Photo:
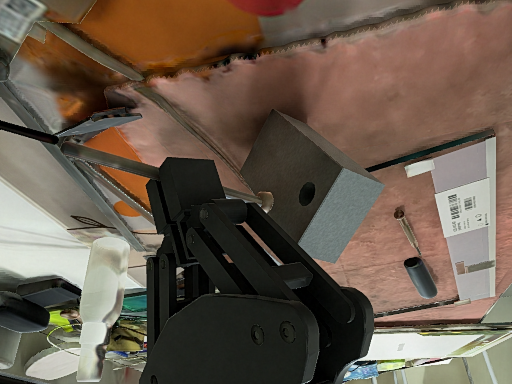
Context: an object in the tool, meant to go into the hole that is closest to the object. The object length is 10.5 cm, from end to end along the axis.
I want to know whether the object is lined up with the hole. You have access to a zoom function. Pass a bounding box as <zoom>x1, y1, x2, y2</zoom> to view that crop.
<zoom>180, 150, 330, 300</zoom>
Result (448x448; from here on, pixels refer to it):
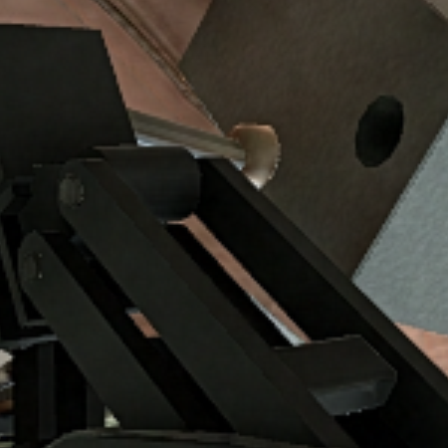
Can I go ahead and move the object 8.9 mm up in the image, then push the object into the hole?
Yes. It's already straight, so go ahead.
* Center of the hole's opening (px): [378, 131]
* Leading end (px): [263, 160]
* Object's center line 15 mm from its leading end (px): [168, 133]
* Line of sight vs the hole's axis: 54°
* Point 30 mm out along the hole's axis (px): [198, 67]
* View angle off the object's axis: 57°
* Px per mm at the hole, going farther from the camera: 4.2
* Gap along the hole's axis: 16.4 mm
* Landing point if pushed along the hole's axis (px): [359, 191]
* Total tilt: 2°
